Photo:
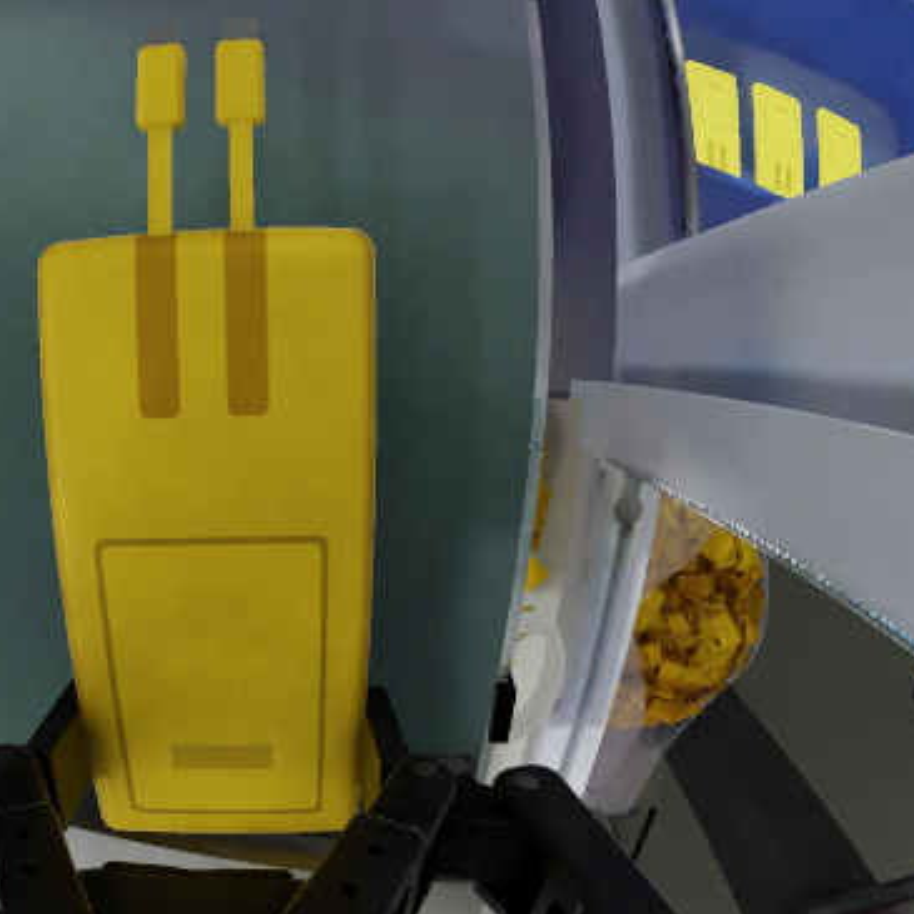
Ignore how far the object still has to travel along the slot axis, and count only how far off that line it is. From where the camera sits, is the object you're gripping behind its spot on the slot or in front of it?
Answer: In front
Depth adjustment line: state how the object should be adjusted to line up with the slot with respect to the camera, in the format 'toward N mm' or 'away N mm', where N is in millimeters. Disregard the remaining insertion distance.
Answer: away 4 mm
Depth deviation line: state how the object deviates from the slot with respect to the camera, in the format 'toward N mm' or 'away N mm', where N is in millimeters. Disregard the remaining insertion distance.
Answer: toward 4 mm
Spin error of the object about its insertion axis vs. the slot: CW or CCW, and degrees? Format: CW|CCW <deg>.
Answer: CCW 12
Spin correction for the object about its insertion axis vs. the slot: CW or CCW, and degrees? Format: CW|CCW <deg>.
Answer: CW 12
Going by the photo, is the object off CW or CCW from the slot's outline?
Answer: It's off 12° CCW.
